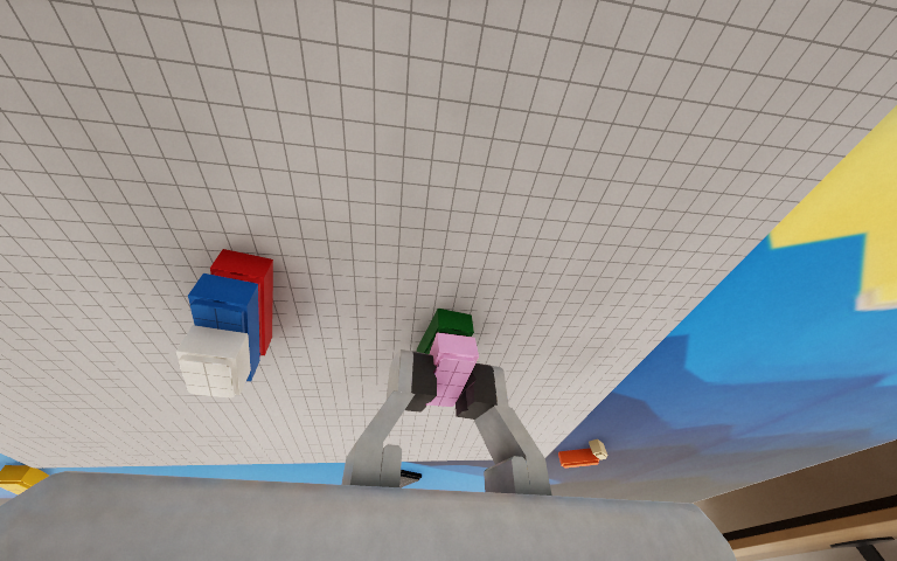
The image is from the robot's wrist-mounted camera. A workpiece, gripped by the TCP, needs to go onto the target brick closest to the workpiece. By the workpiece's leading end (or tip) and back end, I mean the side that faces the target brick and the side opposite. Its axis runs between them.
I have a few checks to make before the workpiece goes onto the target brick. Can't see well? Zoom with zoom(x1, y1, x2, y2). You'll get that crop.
zoom(400, 280, 520, 400)
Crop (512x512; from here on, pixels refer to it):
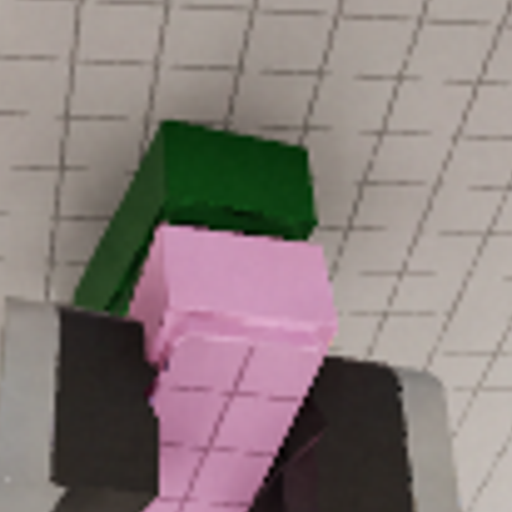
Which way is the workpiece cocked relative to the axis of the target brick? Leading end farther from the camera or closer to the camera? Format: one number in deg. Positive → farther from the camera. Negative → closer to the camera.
7
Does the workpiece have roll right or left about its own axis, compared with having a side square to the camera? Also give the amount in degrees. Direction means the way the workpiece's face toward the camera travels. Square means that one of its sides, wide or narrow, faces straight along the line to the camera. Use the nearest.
20° right
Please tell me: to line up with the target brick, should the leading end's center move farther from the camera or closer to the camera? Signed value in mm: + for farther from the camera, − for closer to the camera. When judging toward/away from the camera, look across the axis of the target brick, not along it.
3
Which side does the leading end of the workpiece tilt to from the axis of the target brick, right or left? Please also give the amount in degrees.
2° left
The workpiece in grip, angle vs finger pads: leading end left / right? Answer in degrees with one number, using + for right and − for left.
0
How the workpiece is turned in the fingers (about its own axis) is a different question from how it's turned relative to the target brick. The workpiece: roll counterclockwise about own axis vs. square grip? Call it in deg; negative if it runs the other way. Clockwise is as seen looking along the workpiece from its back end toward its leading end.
5
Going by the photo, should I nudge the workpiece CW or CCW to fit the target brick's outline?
Nudge it 4° CW.
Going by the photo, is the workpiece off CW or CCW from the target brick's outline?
It's off 4° CCW.
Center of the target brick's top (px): [189, 318]
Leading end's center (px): [195, 347]
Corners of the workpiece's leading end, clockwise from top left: [159, 223], [323, 245], [227, 453], [81, 439]
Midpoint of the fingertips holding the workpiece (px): [200, 347]
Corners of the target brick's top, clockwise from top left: [174, 220], [309, 245], [202, 402], [80, 385]
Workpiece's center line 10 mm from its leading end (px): [205, 434]
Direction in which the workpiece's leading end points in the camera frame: [-0.10, -0.60, 0.80]
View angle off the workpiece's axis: 51°
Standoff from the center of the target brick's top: 5 mm
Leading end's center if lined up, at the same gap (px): [192, 363]
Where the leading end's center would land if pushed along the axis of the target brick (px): [193, 302]
